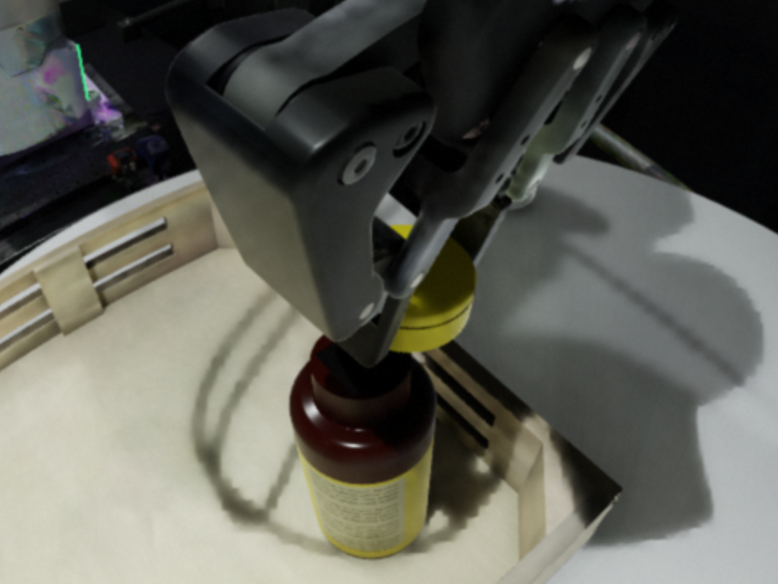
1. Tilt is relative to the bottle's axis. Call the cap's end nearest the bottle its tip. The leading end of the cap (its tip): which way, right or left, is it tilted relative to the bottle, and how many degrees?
Left, 4°
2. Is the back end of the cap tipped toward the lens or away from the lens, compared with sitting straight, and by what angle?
Toward the lens, 3°
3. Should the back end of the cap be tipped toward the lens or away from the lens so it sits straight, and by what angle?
Away from the lens, 3°
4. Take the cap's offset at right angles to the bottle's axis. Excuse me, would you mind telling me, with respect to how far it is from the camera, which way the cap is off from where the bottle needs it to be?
Too far from the camera
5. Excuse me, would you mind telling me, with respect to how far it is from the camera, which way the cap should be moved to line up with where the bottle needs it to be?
Nearer the camera
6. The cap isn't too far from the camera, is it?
Yes, it is.
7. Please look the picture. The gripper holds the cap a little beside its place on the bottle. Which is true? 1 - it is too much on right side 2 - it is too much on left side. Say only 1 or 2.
1
